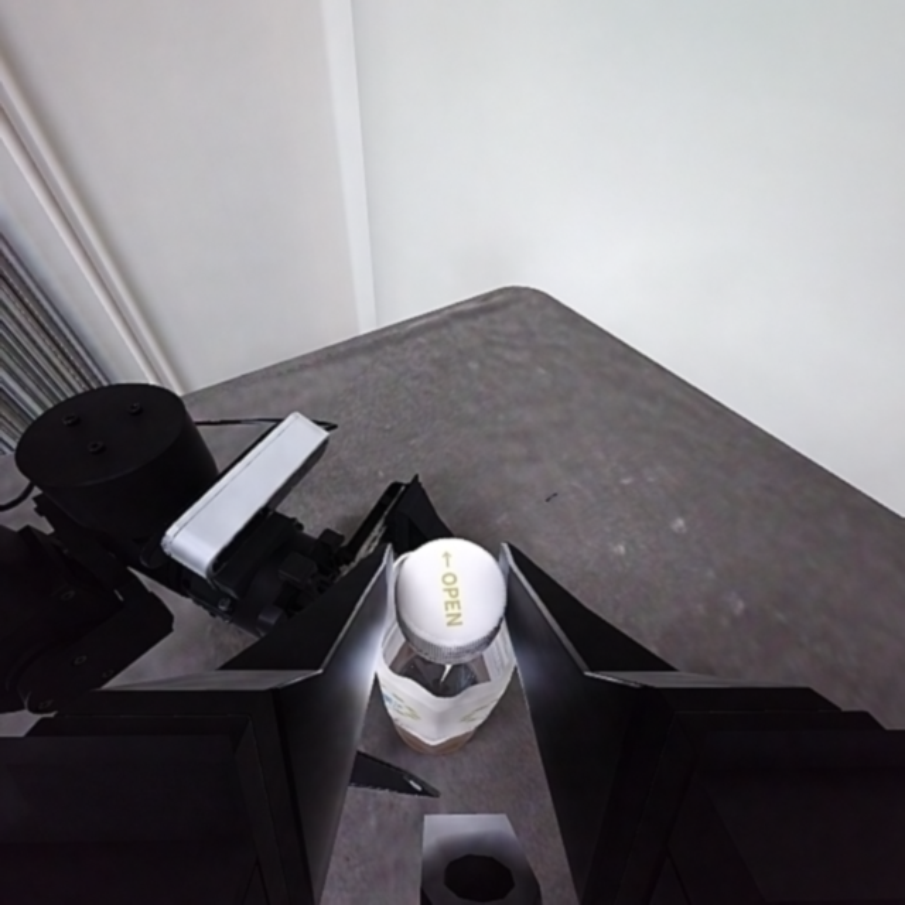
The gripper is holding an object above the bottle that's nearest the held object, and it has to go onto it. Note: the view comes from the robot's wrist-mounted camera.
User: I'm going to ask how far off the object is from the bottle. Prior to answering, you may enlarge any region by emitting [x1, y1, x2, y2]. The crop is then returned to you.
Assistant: [330, 480, 630, 780]
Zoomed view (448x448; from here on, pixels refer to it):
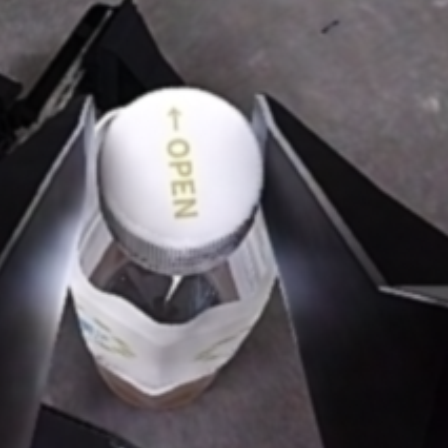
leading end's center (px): [178, 192]
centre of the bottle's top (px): [184, 137]
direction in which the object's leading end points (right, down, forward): [-0.04, 0.66, 0.75]
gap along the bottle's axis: 2.5 mm
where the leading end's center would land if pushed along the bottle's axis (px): [177, 197]
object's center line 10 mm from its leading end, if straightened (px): [180, 172]
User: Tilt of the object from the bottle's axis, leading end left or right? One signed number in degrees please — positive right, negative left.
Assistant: 0.5
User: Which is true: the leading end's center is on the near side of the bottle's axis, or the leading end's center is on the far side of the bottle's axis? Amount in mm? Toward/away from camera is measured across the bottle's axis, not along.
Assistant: 12.5 mm to the near side
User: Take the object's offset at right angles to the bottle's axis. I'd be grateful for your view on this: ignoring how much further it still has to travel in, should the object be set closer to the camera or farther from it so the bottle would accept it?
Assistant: farther
